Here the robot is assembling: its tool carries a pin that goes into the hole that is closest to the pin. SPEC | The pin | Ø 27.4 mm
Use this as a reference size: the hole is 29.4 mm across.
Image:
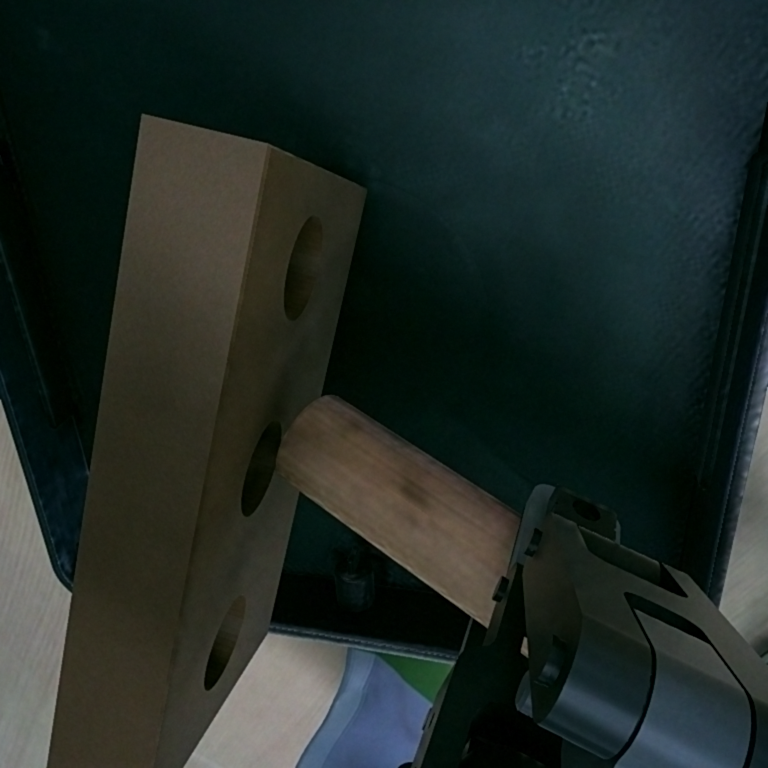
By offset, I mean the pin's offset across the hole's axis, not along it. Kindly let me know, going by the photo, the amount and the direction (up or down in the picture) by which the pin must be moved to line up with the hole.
Down, 12.6 mm
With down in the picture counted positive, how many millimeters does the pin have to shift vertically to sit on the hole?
12.6 mm
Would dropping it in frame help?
Yes
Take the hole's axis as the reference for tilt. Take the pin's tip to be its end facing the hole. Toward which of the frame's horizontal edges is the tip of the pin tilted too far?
Toward the top edge
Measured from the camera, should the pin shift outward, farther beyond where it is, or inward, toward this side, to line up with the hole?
Outward
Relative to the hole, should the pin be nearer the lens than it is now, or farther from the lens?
Farther
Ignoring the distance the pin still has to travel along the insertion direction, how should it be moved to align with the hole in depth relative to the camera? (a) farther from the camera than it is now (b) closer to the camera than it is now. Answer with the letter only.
a
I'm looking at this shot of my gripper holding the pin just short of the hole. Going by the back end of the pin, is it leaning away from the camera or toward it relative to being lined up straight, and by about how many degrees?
Toward the camera, 13°
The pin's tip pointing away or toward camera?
away
